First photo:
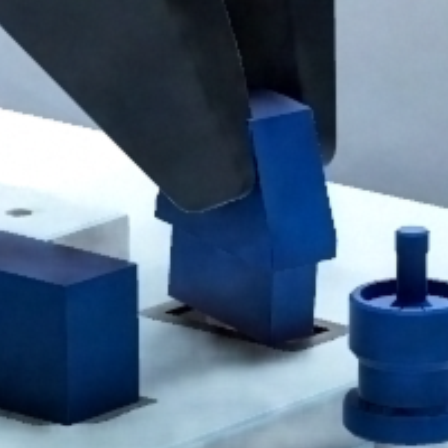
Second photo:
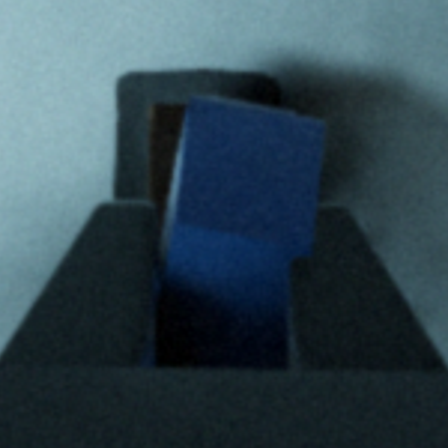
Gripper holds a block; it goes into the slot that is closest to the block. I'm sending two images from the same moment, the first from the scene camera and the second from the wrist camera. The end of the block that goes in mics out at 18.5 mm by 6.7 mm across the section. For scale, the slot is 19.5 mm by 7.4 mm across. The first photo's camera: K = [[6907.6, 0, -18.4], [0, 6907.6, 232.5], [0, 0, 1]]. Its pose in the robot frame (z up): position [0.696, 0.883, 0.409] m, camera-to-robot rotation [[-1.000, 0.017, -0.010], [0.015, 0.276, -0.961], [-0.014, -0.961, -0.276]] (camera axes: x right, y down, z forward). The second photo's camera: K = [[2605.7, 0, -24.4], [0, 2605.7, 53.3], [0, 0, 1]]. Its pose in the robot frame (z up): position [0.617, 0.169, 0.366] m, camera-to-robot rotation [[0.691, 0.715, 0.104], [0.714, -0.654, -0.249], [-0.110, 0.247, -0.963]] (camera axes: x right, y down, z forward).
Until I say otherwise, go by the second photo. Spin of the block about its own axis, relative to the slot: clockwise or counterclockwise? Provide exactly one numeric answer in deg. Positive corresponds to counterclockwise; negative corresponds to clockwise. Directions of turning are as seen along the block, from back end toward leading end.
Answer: -11

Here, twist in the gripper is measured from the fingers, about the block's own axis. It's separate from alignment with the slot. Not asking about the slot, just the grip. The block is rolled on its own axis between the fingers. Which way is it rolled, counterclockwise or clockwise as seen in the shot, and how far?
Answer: Clockwise, 11°

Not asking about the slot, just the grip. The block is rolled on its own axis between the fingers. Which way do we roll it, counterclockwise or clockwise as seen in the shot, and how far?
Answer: Counterclockwise, 11°

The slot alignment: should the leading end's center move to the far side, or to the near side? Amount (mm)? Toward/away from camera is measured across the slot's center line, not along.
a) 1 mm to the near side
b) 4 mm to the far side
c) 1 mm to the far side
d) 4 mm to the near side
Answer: c

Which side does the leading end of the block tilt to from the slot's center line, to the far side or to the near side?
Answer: Far side

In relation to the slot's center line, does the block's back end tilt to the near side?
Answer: Yes
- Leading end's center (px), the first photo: [239, 315]
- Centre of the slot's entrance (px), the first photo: [247, 321]
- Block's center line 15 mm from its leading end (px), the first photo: [247, 192]
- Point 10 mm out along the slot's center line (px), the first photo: [247, 237]
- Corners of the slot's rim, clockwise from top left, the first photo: [162, 312], [204, 298], [333, 329], [291, 344]
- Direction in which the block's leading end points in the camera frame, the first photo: [-0.04, 0.94, 0.35]
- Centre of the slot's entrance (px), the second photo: [196, 227]
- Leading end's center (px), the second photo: [227, 222]
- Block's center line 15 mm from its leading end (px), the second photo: [228, 269]
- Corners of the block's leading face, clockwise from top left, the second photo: [207, 94], [296, 111], [247, 349], [160, 331]
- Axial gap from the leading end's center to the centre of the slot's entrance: 1 mm
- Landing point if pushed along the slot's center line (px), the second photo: [228, 216]
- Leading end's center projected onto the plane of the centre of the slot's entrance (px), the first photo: [239, 327]
